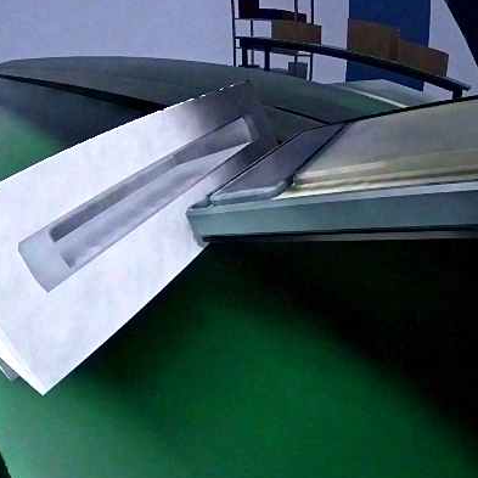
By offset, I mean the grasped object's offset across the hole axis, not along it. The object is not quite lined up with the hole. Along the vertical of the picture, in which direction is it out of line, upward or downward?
Downward
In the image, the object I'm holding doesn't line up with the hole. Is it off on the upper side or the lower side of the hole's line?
lower
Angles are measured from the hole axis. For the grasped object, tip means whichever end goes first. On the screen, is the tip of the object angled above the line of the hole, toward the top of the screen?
Yes
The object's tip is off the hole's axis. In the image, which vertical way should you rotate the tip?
Down
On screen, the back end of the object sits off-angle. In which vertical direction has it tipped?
Down
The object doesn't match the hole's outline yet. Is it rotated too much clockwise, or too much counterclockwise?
It's rotated too much clockwise.
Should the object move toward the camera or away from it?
toward
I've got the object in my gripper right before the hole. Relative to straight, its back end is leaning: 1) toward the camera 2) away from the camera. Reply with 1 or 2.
1
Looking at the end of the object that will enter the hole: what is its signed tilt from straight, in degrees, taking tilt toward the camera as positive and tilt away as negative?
-5.0°
